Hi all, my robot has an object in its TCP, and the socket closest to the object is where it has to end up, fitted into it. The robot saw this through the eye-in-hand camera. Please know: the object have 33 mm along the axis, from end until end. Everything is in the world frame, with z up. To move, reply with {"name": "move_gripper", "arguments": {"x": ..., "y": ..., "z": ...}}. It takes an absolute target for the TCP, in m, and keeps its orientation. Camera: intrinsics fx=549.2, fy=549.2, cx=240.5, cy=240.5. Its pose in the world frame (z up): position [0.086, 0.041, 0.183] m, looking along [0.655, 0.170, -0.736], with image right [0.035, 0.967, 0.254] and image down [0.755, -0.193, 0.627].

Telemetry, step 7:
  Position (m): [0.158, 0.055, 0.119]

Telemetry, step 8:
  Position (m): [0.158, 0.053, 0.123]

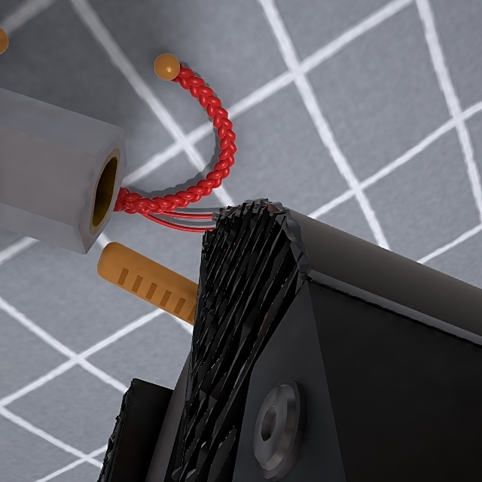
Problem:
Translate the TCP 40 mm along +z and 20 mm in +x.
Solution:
{"name": "move_gripper", "arguments": {"x": 0.178, "y": 0.053, "z": 0.163}}
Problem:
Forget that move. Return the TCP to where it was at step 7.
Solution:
{"name": "move_gripper", "arguments": {"x": 0.158, "y": 0.055, "z": 0.119}}
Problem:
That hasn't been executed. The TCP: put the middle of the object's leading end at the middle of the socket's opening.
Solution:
{"name": "move_gripper", "arguments": {"x": 0.149, "y": 0.056, "z": 0.118}}
